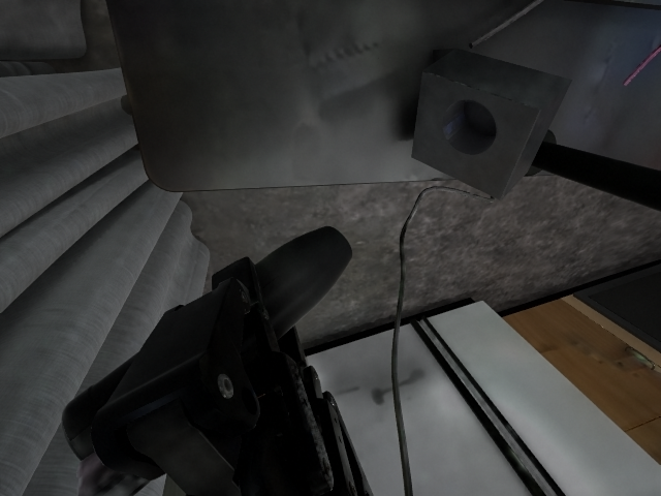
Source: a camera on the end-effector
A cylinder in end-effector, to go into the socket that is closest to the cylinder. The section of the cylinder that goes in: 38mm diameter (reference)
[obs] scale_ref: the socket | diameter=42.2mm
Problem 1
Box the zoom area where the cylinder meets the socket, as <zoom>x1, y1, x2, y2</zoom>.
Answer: <zoom>220, 90, 550, 420</zoom>
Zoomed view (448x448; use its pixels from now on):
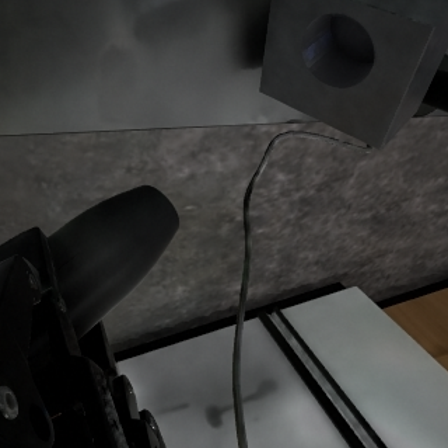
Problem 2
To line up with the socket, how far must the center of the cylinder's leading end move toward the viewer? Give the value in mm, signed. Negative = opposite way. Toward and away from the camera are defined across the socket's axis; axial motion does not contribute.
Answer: 8.0
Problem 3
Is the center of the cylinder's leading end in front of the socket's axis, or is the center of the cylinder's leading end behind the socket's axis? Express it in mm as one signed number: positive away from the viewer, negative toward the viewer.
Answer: 8.0
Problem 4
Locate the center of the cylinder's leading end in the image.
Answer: (161, 206)
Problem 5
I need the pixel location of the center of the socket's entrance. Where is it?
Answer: (336, 52)
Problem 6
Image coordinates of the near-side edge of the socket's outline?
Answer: (364, 27)
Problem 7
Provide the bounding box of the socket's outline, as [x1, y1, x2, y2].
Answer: [301, 13, 374, 87]
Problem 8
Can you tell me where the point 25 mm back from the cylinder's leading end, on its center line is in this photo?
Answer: (119, 240)
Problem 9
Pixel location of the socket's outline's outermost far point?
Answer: (311, 73)
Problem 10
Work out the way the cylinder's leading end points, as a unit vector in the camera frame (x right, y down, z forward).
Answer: [0.71, -0.59, 0.39]
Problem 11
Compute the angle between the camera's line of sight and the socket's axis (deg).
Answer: 39
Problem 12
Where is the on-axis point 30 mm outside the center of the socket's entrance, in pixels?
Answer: (304, 79)
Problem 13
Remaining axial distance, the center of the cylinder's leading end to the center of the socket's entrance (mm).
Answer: 134.8 mm
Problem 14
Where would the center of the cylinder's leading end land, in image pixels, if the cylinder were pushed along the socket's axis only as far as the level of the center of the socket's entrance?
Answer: (328, 63)
